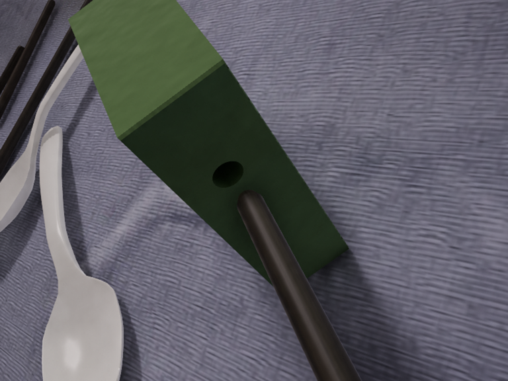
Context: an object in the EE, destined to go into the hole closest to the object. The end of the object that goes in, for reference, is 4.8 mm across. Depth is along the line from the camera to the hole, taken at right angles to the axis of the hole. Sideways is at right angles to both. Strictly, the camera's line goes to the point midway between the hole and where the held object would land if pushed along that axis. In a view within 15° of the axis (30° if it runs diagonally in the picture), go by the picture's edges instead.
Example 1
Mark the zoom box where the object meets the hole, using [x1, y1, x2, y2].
[150, 120, 390, 360]
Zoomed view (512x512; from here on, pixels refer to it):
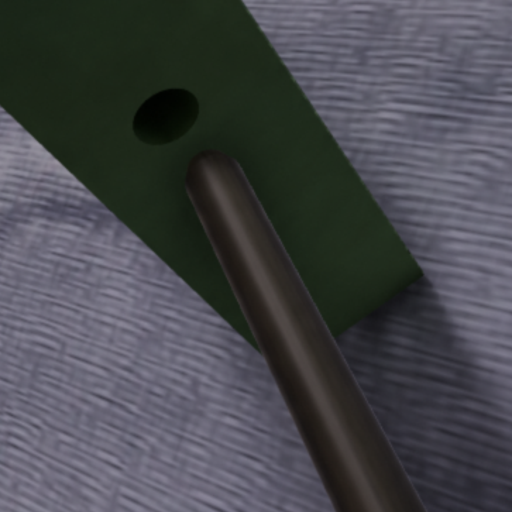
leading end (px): [206, 164]
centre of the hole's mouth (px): [166, 117]
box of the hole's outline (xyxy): [132, 88, 199, 145]
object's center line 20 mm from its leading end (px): [308, 367]
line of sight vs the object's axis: 47°
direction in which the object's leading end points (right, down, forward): [-0.34, -0.64, 0.69]
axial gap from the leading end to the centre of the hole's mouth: 0.0091 m
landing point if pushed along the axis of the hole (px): [162, 94]

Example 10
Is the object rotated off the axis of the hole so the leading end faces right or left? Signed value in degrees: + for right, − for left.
4

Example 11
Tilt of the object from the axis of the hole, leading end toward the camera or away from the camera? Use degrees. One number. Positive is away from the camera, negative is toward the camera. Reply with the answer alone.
2

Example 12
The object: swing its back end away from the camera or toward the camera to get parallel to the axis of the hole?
away

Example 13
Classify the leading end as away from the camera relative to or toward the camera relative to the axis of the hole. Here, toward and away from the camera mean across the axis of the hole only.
toward

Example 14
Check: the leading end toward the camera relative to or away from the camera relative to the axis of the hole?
toward
